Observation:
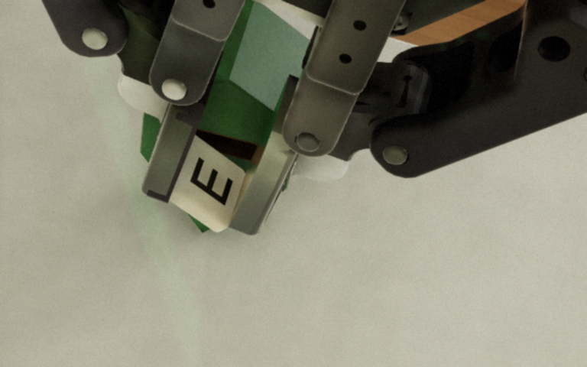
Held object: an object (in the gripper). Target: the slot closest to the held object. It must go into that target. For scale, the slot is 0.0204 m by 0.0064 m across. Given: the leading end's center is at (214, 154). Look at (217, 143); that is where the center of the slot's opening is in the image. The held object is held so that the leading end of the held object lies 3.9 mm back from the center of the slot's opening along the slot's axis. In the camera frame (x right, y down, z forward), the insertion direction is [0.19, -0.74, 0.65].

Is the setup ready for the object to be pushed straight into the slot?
No. Twist the object 32° anticlockwise, as seen from its rear end. Then push it straight in.
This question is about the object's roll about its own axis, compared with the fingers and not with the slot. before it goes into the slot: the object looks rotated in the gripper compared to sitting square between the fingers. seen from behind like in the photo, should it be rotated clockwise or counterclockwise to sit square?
counterclockwise
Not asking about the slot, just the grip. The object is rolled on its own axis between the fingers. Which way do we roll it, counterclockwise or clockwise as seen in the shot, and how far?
Counterclockwise, 23°
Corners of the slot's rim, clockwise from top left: (179, 125), (258, 145), (255, 161), (177, 141)
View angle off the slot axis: 49°
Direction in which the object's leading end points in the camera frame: [0.21, -0.75, 0.63]
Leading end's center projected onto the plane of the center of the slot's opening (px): (217, 143)
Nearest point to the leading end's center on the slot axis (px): (214, 154)
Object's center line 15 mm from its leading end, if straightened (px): (200, 199)
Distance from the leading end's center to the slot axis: 0 mm
